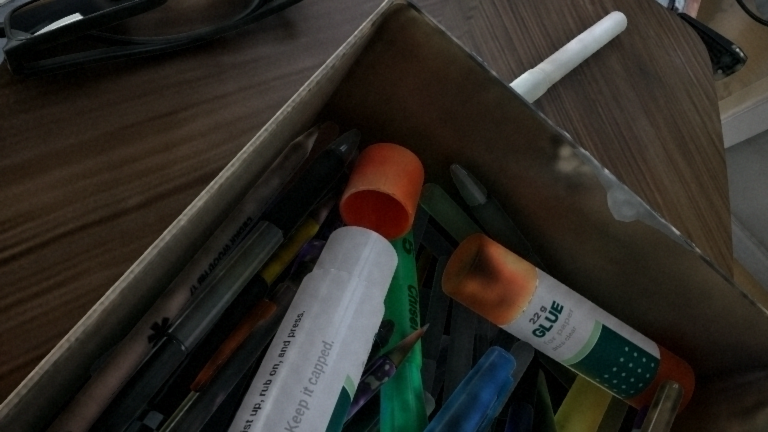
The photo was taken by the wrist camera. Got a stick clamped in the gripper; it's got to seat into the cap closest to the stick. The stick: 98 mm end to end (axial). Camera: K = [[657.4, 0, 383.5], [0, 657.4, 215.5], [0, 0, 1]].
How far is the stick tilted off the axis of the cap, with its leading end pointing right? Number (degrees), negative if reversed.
4

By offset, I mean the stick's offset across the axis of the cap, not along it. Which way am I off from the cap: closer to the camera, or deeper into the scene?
Closer to the camera.

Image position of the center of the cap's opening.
(375, 215)

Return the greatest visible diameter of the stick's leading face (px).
73

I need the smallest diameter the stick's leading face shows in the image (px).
46

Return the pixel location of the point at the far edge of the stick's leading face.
(355, 273)

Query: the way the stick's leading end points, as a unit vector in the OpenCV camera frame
[0.29, -0.68, 0.67]

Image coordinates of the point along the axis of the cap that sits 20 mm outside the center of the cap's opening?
(361, 257)

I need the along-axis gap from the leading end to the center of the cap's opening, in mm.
22.1

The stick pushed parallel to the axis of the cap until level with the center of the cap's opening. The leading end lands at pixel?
(378, 204)

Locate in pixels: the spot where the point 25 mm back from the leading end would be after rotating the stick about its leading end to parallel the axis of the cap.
(341, 315)
